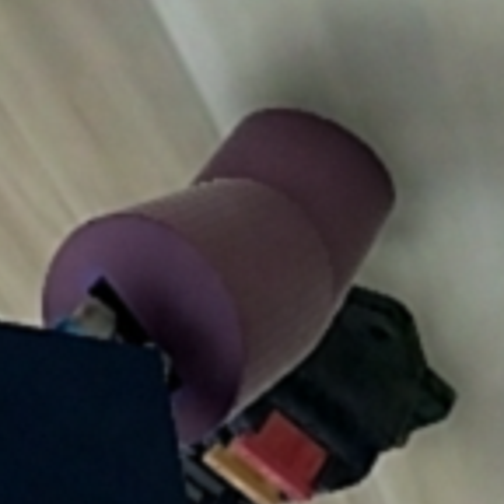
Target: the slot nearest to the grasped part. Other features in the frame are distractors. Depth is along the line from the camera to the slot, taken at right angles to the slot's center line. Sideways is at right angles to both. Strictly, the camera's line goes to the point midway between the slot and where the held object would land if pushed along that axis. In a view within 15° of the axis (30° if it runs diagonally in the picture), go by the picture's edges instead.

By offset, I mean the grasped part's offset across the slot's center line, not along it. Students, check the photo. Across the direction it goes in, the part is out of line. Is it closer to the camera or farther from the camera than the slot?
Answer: Closer

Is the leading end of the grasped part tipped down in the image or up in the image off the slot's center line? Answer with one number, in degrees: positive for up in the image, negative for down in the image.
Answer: 22

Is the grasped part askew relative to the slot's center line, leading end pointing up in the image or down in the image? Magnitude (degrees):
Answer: 22° up
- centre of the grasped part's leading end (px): (132, 328)
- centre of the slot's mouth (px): (134, 336)
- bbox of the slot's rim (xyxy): [86, 274, 184, 398]
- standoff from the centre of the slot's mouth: 2 mm
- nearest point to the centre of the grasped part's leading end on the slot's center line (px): (123, 342)
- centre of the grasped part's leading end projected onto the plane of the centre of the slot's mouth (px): (142, 323)
